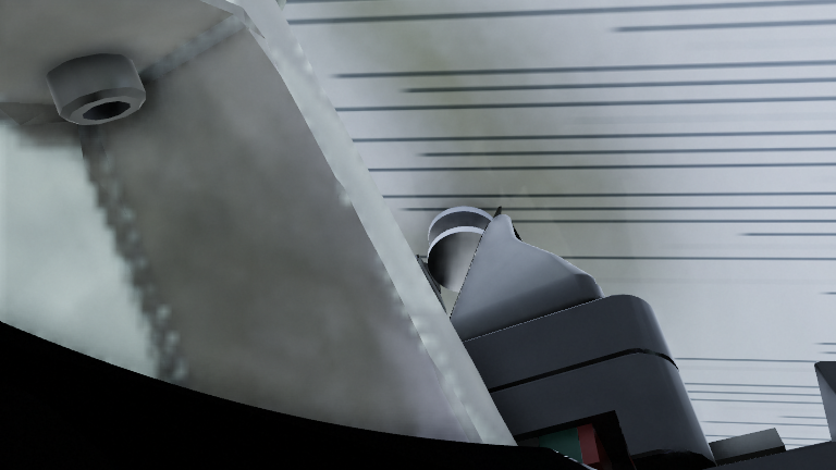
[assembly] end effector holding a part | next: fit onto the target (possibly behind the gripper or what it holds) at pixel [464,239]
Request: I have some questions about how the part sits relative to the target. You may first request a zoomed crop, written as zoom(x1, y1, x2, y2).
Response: zoom(380, 110, 550, 280)
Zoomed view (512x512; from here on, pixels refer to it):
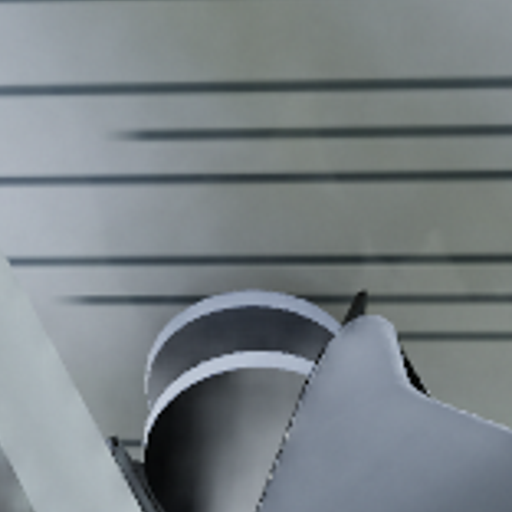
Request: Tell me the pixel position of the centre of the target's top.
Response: (253, 392)
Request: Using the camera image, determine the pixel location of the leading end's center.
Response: (259, 441)
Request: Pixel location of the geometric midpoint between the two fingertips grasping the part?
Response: (258, 436)
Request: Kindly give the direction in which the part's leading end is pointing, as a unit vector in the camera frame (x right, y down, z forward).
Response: [0.07, -0.56, 0.83]
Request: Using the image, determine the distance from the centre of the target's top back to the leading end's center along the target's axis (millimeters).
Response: 9.7
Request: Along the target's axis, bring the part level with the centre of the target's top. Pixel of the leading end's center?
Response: (260, 371)
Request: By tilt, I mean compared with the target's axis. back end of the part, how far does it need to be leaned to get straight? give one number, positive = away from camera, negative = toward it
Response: +5°
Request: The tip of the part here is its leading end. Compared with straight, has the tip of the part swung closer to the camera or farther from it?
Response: farther
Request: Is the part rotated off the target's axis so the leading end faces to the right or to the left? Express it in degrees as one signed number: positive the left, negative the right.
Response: 0
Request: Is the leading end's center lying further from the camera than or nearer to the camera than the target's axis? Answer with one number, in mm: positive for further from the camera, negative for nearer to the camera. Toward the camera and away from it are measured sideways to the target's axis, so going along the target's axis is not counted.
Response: -2.4
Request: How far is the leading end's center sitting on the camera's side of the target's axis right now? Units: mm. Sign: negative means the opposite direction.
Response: 2.4
